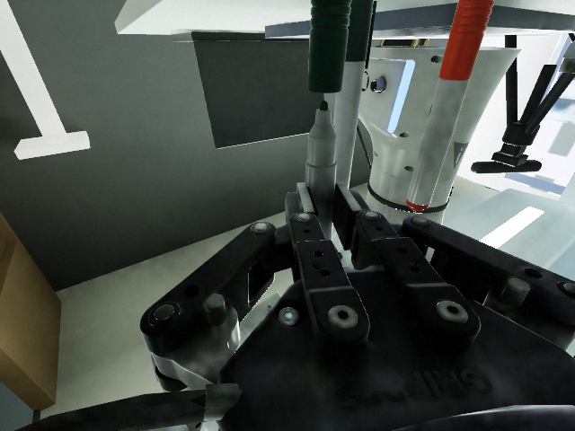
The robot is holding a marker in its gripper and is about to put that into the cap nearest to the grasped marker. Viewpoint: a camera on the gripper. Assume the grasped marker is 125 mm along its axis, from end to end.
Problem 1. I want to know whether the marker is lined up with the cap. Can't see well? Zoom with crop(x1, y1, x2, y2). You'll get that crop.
crop(290, 70, 390, 170)
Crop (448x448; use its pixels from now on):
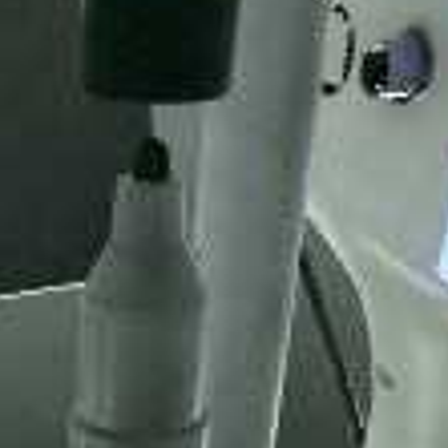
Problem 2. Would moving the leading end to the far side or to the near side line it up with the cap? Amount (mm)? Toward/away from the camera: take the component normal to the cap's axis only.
Can't tell exactly from this view: probably between 3.0 mm to the near side and 9.0 mm to the far side. I'd look again from closer, or from another side.
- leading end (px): (152, 138)
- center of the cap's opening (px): (154, 91)
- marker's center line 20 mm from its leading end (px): (144, 328)
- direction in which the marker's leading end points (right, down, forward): [-0.02, -0.84, -0.53]
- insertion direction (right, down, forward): [-0.01, -0.84, -0.54]
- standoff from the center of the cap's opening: 4.2 mm
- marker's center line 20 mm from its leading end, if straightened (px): (141, 328)
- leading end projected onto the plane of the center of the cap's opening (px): (155, 94)
